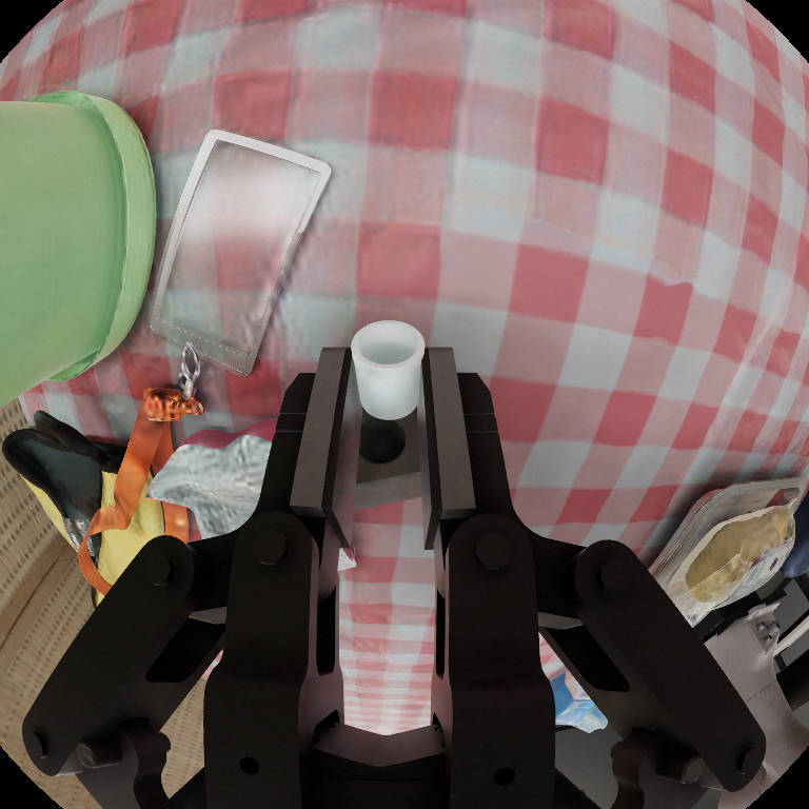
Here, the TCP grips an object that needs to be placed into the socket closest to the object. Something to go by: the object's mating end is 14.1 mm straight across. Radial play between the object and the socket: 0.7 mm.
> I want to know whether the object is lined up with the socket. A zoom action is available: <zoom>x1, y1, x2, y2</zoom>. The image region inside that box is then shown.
<zoom>280, 260, 490, 470</zoom>
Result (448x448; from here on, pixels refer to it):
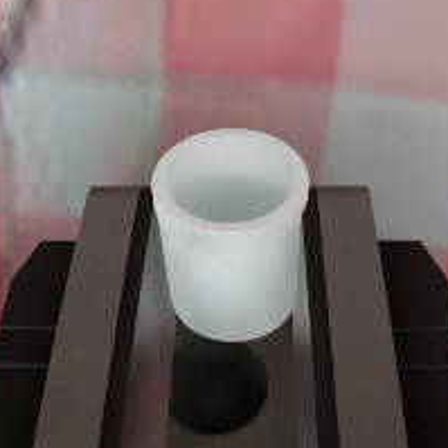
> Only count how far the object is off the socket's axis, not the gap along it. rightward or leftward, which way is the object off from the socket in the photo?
rightward
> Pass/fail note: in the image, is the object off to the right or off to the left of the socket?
Off to the right
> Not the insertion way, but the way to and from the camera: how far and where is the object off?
2.4 mm too close to the camera
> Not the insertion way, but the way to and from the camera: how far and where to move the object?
2.4 mm farther from the camera
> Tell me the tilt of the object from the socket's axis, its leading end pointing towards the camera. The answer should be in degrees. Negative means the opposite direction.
7
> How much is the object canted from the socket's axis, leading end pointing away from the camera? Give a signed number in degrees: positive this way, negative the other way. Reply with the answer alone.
-7
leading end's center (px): (234, 294)
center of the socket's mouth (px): (214, 383)
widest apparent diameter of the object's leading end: 127 px
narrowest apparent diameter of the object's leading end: 99 px
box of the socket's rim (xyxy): [159, 335, 268, 434]
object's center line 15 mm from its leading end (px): (230, 195)
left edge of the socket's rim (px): (159, 389)
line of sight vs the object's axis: 39°
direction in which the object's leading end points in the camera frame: [-0.01, 0.61, 0.79]
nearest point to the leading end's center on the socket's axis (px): (199, 279)
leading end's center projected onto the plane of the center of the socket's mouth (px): (241, 396)
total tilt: 7°
